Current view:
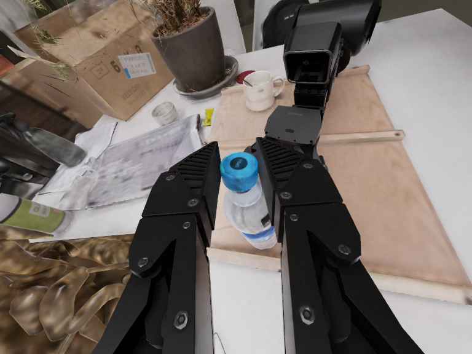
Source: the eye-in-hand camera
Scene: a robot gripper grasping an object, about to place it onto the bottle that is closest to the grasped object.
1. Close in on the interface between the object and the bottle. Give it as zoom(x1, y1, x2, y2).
zoom(210, 140, 310, 240)
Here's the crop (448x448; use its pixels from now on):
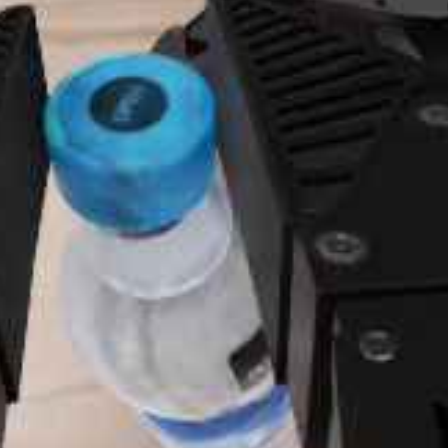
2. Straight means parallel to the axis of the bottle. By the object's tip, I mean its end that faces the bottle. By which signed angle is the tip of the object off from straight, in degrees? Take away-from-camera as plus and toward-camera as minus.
-6°
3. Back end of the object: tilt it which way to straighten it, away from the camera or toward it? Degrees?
Toward the camera, 6°
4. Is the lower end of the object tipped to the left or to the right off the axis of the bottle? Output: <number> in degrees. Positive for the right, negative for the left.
-11
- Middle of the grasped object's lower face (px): (134, 166)
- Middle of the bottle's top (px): (140, 190)
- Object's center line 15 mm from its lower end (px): (129, 111)
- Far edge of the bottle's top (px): (121, 144)
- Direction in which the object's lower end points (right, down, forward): [0.09, 0.65, 0.76]
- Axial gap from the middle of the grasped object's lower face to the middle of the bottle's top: 8 mm
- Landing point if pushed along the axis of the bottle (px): (143, 187)
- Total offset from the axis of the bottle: 1 mm
